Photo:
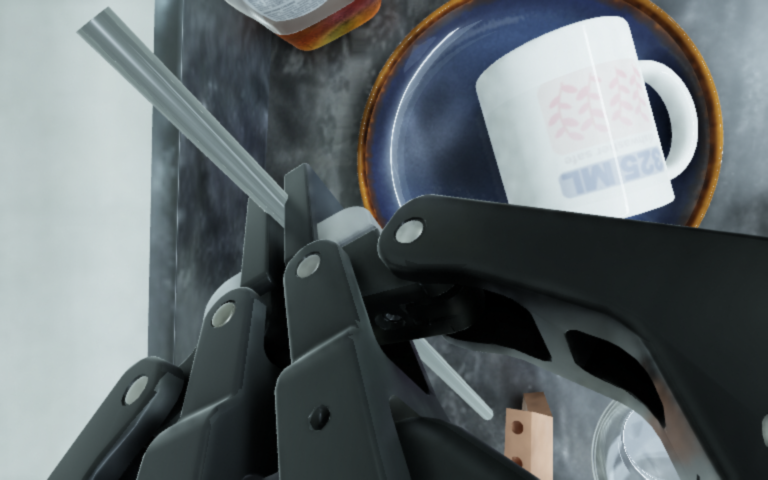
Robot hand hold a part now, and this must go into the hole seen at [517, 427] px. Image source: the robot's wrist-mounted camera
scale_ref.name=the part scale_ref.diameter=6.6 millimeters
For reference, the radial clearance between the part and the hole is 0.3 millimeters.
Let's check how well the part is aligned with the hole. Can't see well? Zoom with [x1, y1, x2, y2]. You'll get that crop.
[450, 360, 550, 460]
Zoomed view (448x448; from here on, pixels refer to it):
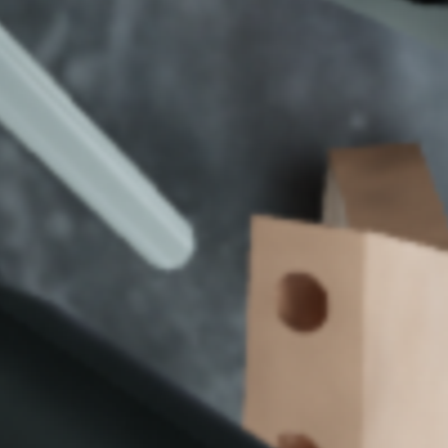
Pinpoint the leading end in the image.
(166, 240)
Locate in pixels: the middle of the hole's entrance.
(300, 302)
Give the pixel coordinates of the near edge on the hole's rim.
(328, 308)
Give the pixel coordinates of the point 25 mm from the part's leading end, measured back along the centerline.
(103, 177)
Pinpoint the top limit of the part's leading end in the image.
(170, 212)
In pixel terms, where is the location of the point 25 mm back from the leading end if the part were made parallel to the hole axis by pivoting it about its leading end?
(67, 219)
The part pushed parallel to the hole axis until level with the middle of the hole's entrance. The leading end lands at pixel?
(258, 259)
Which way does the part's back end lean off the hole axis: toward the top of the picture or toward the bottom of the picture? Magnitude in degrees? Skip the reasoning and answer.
11.6° up
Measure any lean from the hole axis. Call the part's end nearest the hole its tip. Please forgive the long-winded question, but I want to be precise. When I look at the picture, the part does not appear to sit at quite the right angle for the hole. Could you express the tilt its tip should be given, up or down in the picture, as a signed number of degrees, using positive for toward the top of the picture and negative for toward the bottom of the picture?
+11.6°
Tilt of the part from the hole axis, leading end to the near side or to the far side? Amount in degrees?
8.2° to the far side
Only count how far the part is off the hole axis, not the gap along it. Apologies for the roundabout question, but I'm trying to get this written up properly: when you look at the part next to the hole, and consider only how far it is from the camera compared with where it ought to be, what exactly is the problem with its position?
It's too far from the camera
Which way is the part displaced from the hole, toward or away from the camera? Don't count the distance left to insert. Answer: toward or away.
away
